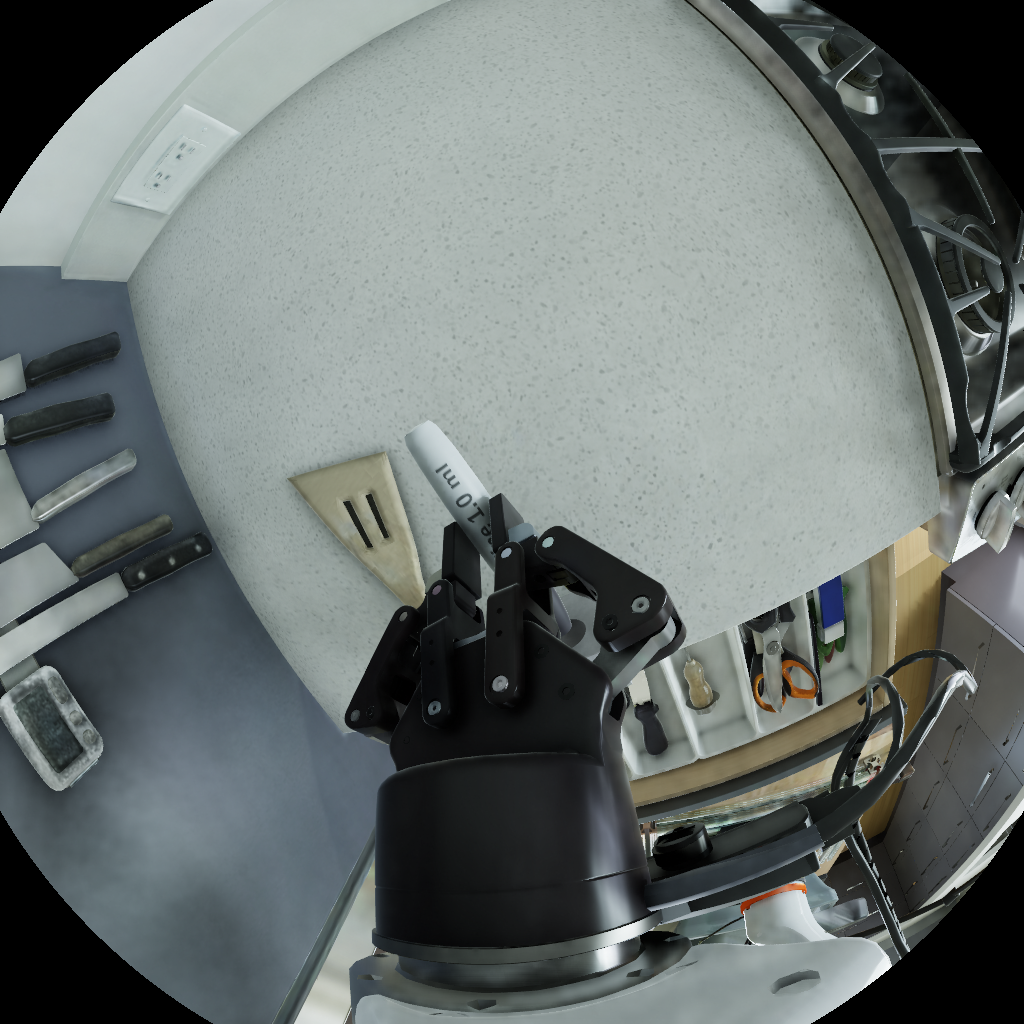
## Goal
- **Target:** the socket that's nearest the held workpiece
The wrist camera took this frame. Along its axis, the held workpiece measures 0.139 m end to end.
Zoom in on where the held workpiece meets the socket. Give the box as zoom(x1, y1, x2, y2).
zoom(540, 600, 640, 700)
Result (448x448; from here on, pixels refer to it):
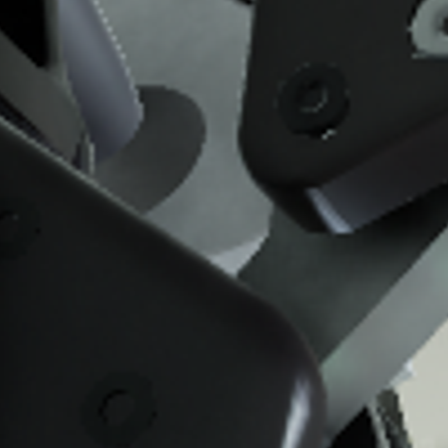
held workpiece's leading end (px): [97, 134]
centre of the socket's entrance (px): [113, 158]
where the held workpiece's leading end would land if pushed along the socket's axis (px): [125, 175]
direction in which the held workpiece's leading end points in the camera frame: [0.54, 0.78, 0.31]
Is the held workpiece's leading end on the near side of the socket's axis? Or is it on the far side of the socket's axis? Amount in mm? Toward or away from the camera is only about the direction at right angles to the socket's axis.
near side, 4.3 mm
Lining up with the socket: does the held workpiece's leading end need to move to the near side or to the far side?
far side
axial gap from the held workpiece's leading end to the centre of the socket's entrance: 9.2 mm
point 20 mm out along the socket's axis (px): [49, 66]
